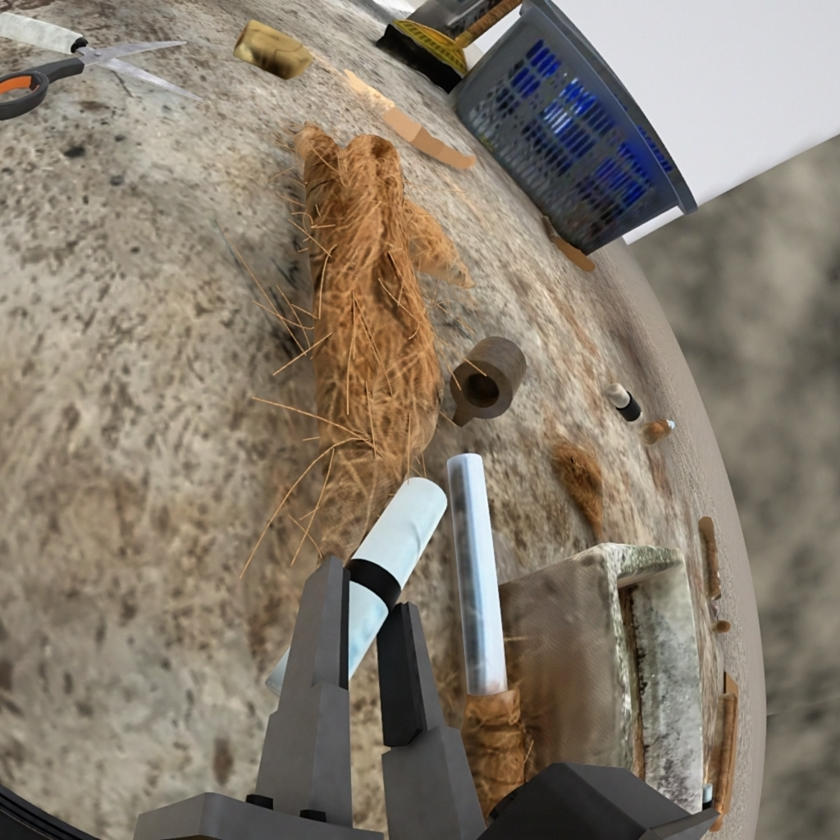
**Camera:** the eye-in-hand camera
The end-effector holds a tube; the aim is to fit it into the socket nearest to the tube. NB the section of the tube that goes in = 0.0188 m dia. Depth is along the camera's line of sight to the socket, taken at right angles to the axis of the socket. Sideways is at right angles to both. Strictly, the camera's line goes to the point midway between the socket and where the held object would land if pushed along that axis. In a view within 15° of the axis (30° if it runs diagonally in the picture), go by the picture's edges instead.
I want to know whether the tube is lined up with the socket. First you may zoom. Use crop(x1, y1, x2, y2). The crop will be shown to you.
crop(260, 370, 600, 710)
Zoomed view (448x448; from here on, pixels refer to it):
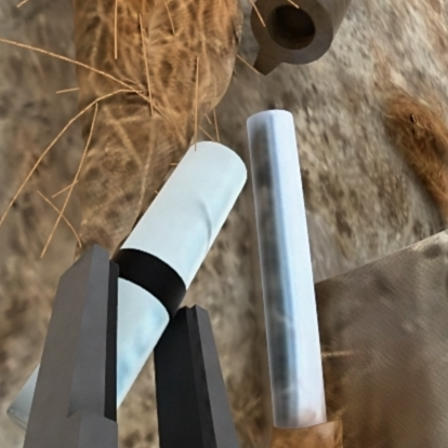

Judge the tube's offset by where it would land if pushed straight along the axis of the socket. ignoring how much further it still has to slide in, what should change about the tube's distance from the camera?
make it farther

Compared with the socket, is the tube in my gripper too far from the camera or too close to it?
It's too close to the camera.
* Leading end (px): (216, 166)
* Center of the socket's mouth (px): (290, 27)
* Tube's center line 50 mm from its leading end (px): (134, 299)
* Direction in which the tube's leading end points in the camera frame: [0.39, -0.51, 0.77]
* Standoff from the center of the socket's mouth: 86.5 mm
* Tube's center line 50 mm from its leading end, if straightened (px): (129, 298)
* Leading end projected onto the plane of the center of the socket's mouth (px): (302, 29)
